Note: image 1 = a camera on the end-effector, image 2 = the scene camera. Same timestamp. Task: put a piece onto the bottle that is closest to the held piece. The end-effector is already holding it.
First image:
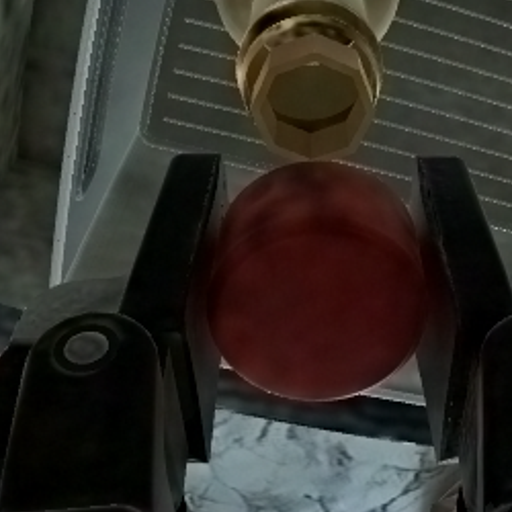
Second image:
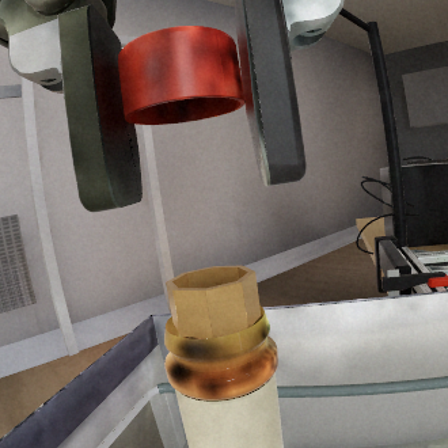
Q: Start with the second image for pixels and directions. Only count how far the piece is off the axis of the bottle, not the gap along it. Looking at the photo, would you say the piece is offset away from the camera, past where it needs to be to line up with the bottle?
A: No

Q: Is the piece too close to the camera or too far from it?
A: Too close

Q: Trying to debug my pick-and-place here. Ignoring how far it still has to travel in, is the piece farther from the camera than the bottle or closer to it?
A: Closer
